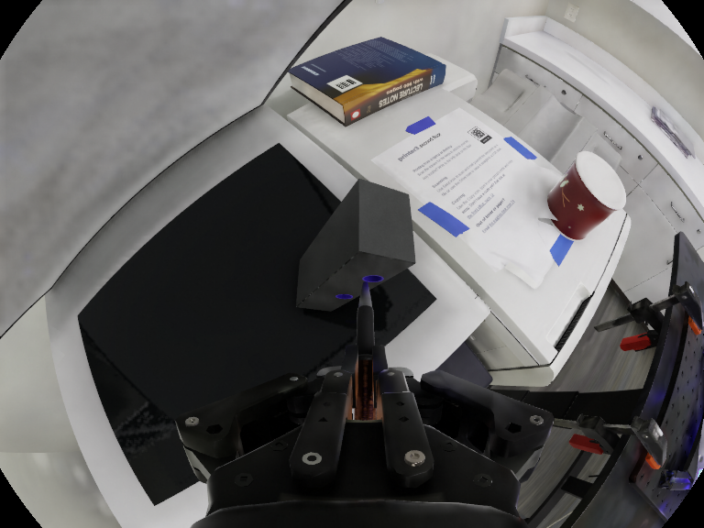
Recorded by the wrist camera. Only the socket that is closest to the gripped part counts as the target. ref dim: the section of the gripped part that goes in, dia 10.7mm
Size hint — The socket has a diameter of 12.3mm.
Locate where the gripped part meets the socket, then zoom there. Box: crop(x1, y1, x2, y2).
crop(310, 250, 410, 350)
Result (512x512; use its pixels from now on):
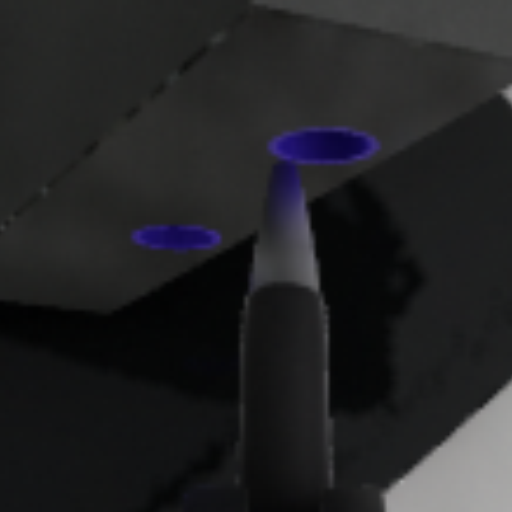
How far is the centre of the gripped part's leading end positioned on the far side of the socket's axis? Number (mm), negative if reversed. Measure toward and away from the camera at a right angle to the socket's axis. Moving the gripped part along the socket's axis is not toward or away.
1.8
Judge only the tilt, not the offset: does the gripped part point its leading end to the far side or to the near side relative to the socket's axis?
far side
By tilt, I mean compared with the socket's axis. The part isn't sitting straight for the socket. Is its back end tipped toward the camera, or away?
Toward
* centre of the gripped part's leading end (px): x=284, y=167
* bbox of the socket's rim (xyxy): [277, 130, 370, 161]
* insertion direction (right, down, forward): [0.01, -0.93, 0.38]
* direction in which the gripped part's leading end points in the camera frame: [0.02, -0.83, 0.56]
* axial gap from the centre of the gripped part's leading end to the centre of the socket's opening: 2.3 mm
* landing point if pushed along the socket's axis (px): x=284, y=151
